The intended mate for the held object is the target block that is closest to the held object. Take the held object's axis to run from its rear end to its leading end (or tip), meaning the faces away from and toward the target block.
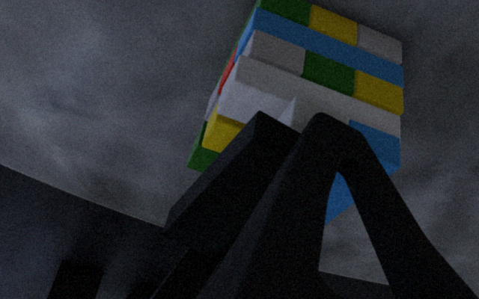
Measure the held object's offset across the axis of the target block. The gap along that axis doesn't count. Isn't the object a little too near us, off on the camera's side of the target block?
Yes
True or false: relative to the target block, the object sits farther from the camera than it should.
False
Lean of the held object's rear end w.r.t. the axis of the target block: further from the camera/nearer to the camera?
nearer
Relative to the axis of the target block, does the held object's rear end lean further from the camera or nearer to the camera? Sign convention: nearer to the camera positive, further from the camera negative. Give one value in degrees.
9
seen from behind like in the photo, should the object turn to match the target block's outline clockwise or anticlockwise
anticlockwise
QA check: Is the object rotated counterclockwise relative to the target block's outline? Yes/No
No
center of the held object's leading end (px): (234, 178)
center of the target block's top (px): (231, 142)
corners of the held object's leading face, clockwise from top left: (259, 108), (314, 139), (215, 230), (169, 208)
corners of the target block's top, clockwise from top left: (215, 118), (265, 136), (245, 162), (199, 147)
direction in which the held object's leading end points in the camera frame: [0.15, -0.71, 0.69]
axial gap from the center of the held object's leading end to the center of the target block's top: 17.7 mm
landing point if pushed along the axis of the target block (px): (244, 127)
